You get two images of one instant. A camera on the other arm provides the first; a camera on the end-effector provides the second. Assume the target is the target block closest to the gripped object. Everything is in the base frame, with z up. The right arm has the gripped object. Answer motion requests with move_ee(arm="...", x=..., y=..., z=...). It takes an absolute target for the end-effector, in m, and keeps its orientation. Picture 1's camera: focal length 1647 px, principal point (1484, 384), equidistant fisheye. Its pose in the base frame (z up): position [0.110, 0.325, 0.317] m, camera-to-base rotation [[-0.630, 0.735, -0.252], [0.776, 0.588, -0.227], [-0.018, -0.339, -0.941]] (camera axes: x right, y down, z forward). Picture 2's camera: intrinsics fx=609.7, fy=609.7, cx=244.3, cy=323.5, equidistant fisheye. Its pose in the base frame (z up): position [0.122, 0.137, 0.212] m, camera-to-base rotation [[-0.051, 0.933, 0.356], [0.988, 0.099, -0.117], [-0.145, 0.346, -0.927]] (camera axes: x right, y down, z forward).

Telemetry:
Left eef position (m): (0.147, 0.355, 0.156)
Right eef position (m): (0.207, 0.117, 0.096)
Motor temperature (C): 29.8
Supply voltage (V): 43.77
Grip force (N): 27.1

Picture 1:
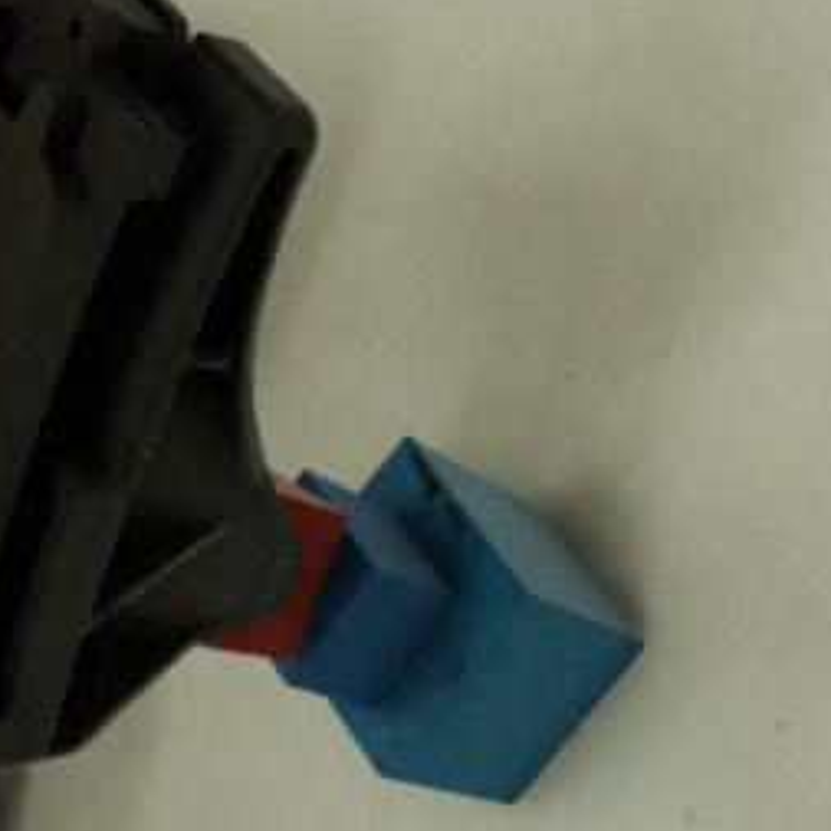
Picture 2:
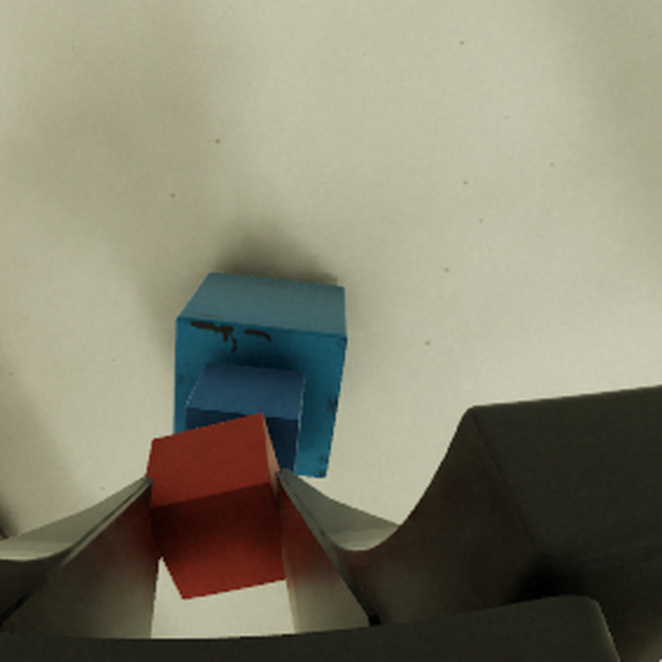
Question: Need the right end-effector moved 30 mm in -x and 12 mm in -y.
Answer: move_ee(arm="right", x=0.177, y=0.105, z=0.096)

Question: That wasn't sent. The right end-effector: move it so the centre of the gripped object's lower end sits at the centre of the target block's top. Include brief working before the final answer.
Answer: Now at (0.207, 0.117, 0.096)
Move by (0.000, 0.003, -0.005)
x: 0.207 + 0.000 = 0.207
y: 0.117 + 0.003 = 0.120
z: 0.096 - 0.005 = 0.091
=> move_ee(arm="right", x=0.207, y=0.120, z=0.091)
